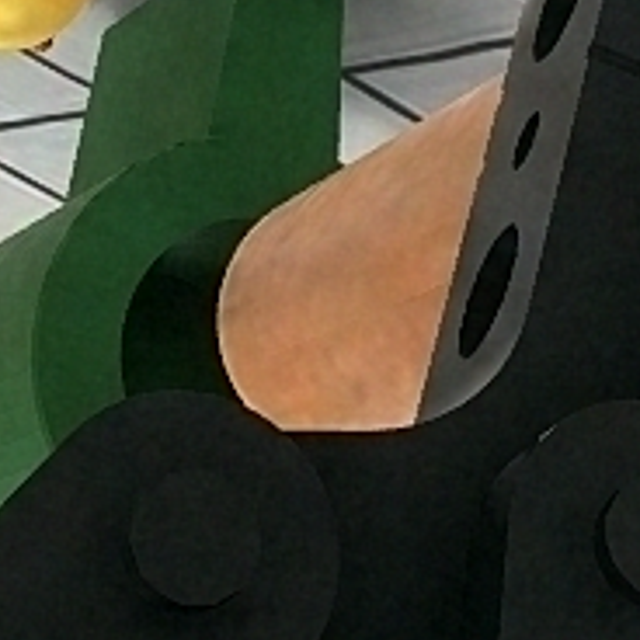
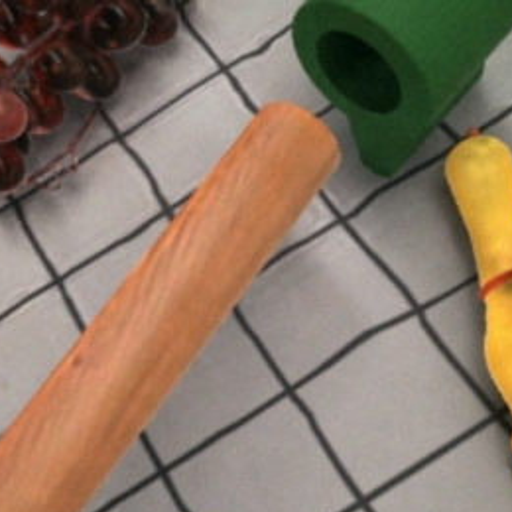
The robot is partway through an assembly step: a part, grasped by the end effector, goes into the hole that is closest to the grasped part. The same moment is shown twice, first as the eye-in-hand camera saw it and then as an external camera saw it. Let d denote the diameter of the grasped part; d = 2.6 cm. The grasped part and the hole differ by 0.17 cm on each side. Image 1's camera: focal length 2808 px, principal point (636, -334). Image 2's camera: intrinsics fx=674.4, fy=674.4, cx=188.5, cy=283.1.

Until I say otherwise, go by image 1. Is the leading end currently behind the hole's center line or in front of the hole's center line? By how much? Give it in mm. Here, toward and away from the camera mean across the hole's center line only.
0.1 mm in front

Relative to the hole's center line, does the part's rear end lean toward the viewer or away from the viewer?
Toward

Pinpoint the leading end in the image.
(343, 320)

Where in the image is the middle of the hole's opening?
(252, 355)

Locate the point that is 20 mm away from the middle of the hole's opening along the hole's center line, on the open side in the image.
(326, 327)

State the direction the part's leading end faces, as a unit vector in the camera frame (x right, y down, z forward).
[-0.35, 0.31, 0.88]

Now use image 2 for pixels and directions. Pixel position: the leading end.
(300, 135)

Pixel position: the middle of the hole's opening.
(357, 73)

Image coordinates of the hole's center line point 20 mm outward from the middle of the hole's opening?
(311, 123)

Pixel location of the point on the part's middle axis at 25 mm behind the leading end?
(249, 202)

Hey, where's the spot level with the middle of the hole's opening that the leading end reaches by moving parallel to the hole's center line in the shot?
(357, 73)

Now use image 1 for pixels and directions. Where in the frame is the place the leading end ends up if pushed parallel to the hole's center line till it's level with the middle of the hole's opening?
(251, 356)
